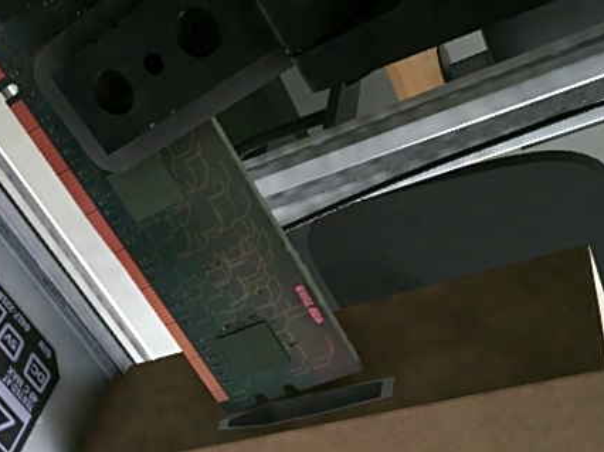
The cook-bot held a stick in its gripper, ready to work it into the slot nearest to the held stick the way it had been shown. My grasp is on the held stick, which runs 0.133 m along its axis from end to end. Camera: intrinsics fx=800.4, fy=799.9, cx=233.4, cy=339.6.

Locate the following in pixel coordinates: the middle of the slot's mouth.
(301, 406)
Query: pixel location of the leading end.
(291, 391)
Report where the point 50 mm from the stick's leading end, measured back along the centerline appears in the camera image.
(146, 168)
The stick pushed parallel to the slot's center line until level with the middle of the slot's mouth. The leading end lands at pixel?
(301, 406)
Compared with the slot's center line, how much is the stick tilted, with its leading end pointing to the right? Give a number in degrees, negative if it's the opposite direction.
0.8
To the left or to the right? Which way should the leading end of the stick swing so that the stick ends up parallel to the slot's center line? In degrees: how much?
left, 0.8°
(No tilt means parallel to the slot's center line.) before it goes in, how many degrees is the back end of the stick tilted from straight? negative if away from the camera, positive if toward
-9.7°
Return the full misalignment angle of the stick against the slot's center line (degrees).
9.8°
